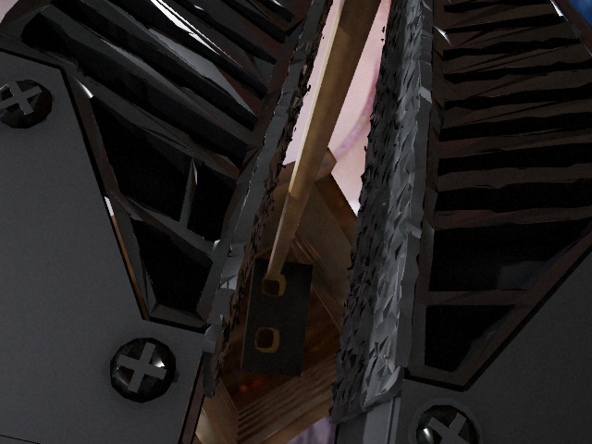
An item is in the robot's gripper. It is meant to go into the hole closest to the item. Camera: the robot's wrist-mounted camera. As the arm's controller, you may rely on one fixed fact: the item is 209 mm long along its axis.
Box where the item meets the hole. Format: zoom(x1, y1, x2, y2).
zoom(210, 210, 310, 310)
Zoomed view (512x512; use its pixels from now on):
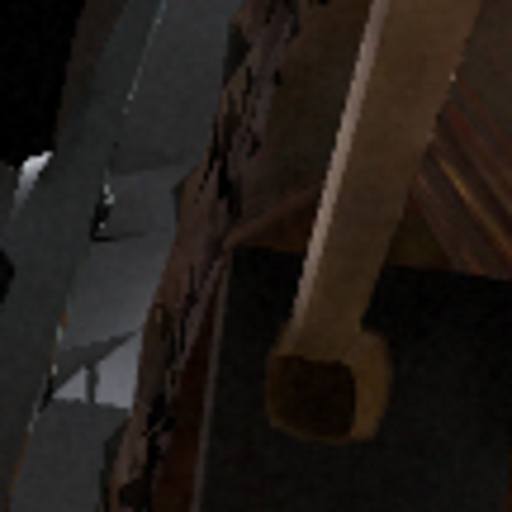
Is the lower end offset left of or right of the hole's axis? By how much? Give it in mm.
left, 1 mm
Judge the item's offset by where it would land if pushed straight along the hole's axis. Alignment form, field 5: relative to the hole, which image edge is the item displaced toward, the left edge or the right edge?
Left edge
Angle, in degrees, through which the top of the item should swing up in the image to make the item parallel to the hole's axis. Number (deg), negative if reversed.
-10
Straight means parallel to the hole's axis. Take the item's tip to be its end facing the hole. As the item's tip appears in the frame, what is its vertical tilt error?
Tip tilted down
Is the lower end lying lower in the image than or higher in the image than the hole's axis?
higher
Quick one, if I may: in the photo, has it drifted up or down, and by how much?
Up, 4 mm
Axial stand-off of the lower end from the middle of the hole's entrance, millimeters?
Unclear from nearly end-on: about 0 to 14 mm. A side view would help.
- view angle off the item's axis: 15 degrees
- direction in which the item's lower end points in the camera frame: [-0.11, 0.32, 0.94]
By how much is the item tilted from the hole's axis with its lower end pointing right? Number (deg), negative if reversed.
-1
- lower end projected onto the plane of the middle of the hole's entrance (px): (319, 336)
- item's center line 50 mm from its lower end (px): (380, 148)
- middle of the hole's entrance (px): (328, 379)
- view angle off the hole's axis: 5 degrees
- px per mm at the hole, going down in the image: 12.4
